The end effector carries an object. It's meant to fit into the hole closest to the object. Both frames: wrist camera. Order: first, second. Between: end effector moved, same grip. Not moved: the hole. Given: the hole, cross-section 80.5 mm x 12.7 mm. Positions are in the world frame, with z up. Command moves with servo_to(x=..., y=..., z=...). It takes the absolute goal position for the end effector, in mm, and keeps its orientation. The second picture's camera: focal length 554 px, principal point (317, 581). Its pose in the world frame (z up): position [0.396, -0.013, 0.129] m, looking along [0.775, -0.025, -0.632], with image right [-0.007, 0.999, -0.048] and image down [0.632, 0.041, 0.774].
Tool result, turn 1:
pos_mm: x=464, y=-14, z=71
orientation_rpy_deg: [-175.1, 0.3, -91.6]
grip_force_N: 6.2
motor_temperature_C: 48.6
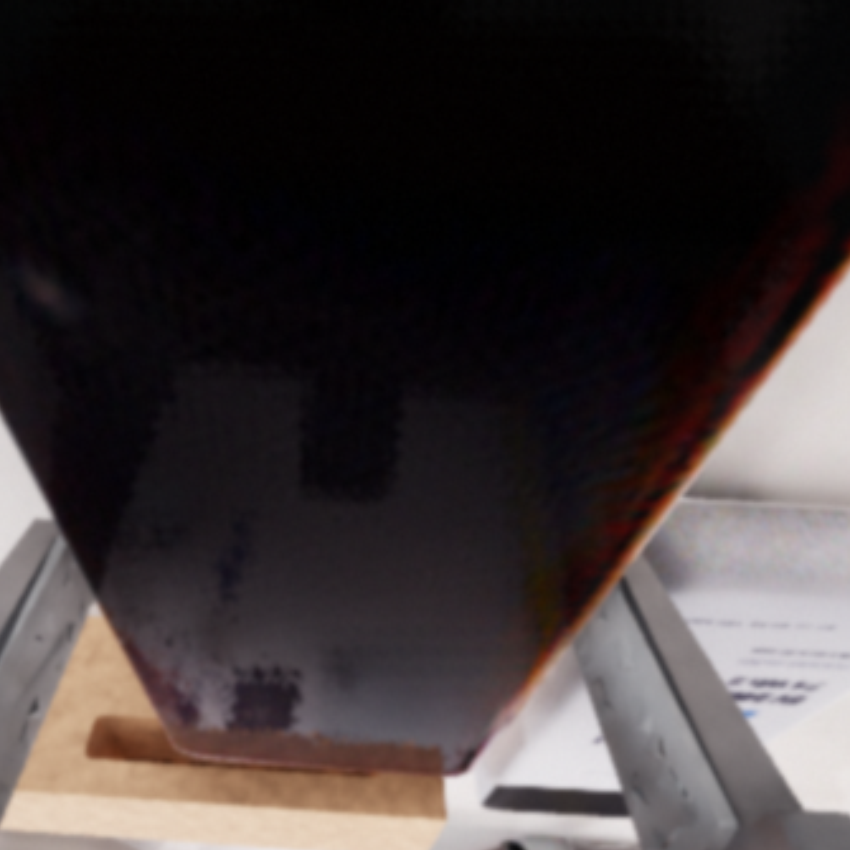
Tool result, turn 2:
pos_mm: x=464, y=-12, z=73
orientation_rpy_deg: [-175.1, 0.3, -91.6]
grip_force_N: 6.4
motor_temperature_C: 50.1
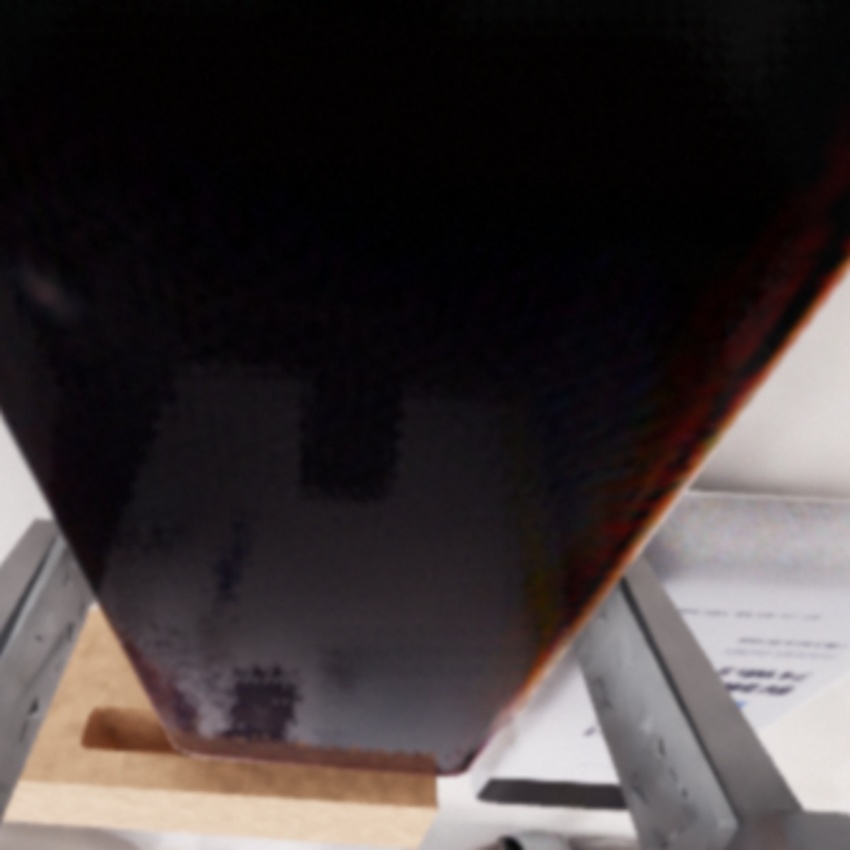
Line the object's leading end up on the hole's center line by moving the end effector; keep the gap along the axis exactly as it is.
servo_to(x=464, y=-38, z=68)

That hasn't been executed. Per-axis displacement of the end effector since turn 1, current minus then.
x=0, y=2, z=2

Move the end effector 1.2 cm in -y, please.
servo_to(x=464, y=-24, z=73)
